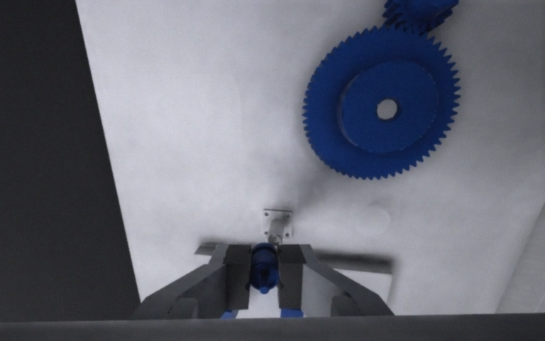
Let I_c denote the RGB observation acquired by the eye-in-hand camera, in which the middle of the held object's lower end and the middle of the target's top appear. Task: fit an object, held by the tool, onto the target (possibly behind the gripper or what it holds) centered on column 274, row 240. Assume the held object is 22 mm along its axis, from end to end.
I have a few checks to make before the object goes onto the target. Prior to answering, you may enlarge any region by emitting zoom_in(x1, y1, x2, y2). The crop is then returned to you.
zoom_in(220, 220, 320, 320)
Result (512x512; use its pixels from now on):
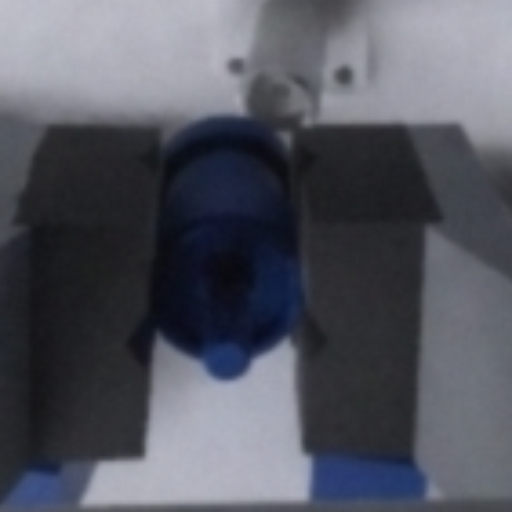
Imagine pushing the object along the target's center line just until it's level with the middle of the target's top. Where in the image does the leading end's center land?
[238, 123]
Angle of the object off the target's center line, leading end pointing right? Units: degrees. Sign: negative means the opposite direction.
-8
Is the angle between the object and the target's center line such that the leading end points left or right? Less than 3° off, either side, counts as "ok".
left
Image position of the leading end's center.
[225, 183]
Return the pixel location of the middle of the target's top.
[278, 104]
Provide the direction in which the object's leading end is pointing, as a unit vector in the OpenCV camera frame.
[-0.05, -0.13, 0.99]
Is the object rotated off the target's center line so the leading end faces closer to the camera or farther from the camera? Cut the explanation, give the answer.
farther
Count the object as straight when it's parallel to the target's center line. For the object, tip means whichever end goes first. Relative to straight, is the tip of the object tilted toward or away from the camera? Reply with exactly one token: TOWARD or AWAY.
AWAY
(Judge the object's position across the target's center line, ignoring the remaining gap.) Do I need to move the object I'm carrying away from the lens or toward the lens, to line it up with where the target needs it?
I need to move it toward the lens.
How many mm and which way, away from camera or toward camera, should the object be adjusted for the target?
3.2 mm toward the camera.
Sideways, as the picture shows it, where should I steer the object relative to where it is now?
Further right
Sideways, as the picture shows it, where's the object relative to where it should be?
Too far left
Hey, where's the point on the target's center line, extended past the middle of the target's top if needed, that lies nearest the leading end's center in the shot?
[268, 163]
